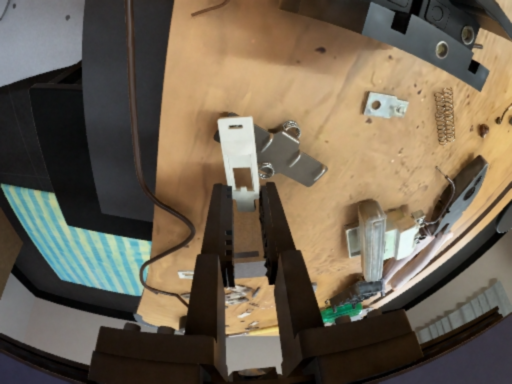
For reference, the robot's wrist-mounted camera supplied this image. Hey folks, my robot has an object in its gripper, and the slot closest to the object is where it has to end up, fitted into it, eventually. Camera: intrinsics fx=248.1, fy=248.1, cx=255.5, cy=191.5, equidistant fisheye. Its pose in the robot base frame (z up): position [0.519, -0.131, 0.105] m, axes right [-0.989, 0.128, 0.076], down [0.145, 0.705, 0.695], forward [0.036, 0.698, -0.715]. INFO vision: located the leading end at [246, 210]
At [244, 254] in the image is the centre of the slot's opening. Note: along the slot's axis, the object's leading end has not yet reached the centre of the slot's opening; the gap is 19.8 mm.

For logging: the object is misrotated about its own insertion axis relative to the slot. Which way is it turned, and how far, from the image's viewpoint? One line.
clockwise 12.1 degrees

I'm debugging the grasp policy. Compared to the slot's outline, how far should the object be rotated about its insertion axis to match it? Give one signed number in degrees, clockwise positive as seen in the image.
-12.1°

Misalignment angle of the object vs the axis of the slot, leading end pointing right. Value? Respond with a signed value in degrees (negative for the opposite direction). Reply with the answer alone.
0.0

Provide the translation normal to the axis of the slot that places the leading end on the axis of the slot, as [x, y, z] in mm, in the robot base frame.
[3.2, -0.2, 9.3]

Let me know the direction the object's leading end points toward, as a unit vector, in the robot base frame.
[0.05, 0.97, 0.25]

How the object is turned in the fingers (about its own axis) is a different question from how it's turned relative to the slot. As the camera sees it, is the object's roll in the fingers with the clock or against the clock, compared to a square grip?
with the clock

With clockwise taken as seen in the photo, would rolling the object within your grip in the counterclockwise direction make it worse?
No

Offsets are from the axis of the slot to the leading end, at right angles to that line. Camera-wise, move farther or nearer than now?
Nearer

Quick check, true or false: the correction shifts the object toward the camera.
True

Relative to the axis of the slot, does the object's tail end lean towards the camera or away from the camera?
away

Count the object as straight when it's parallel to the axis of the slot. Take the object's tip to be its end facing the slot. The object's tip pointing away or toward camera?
toward
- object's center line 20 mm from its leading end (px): [240, 166]
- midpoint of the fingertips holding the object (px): [244, 198]
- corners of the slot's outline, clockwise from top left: [230, 253], [258, 250], [259, 256], [230, 258]
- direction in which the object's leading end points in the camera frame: [0.09, 0.86, 0.50]
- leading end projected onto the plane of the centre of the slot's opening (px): [250, 237]
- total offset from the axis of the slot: 9.9 mm
